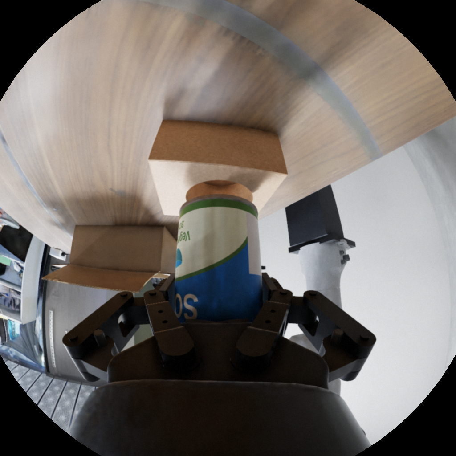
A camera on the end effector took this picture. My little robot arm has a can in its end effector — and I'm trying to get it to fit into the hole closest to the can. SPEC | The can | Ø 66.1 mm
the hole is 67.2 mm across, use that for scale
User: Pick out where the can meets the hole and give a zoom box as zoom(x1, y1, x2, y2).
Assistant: zoom(130, 130, 390, 390)
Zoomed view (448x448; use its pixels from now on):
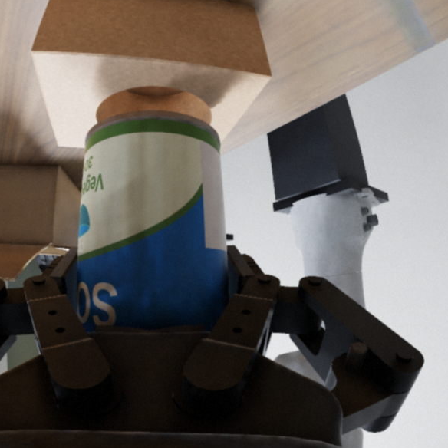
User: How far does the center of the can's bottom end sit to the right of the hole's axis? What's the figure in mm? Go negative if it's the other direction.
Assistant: -0.4
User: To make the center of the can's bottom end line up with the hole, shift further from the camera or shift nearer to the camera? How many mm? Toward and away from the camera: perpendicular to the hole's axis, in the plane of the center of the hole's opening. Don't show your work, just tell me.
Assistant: Further, 18.2 mm
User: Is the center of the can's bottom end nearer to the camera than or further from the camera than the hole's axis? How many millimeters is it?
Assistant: Nearer, 18.2 mm
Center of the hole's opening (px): (153, 120)
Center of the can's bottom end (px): (152, 146)
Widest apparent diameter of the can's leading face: 135 px
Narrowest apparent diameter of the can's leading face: 61 px
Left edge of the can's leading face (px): (86, 145)
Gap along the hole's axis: 25.0 mm
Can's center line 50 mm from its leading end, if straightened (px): (151, 248)
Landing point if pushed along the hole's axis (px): (153, 103)
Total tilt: 1.1°
